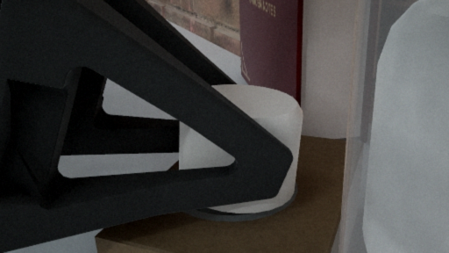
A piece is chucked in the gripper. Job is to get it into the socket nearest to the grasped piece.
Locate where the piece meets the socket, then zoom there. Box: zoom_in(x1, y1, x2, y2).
zoom_in(120, 3, 370, 253)
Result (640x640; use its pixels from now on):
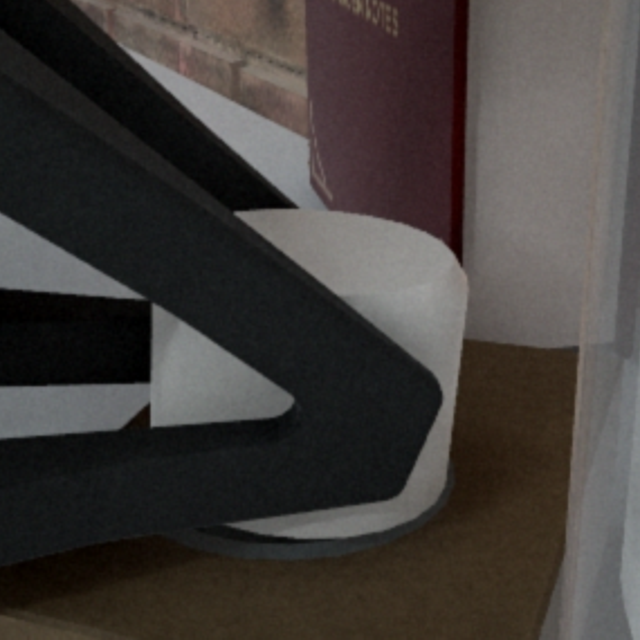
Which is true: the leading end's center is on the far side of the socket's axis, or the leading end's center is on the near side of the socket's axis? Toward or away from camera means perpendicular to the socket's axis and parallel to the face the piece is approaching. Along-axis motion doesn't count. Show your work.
Leading end at [297, 461], socket at [283, 468]
Gap along the axis ≈ 4.0 mm
Pushed straight in, it lands at [298, 488]
Its miss has a component of 21.4 px to the near side
Scale that way ≈ 3.86 px/mm
Offset = 21.4 / 3.86 = 5.5 mm
So: Near side
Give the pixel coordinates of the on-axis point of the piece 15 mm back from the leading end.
[302, 354]
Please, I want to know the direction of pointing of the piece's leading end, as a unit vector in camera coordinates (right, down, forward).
[-0.03, 0.93, 0.37]
